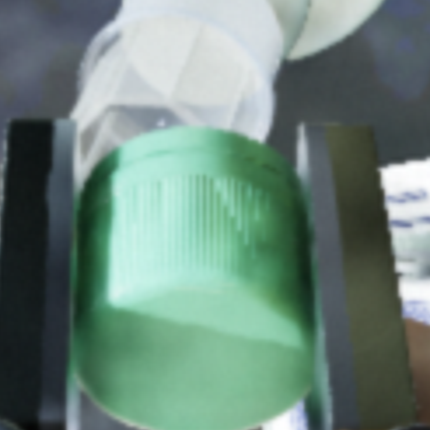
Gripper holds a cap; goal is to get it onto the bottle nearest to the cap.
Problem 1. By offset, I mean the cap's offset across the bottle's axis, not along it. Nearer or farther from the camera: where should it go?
farther

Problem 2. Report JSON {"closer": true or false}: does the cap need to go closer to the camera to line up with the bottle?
{"closer": false}

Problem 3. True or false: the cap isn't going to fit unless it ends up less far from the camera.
False

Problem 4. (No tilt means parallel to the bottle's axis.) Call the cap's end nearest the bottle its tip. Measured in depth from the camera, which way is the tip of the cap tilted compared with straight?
Toward the camera

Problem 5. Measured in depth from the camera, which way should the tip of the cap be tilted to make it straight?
Away from the camera

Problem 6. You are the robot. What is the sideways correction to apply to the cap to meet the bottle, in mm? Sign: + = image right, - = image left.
-6.5 mm

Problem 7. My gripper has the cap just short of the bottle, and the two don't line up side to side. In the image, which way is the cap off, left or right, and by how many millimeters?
Right, 6.5 mm

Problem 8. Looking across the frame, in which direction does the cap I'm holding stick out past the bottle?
To the right.

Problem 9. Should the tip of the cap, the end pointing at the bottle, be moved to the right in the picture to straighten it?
Yes

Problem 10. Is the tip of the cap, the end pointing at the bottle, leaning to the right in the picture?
No
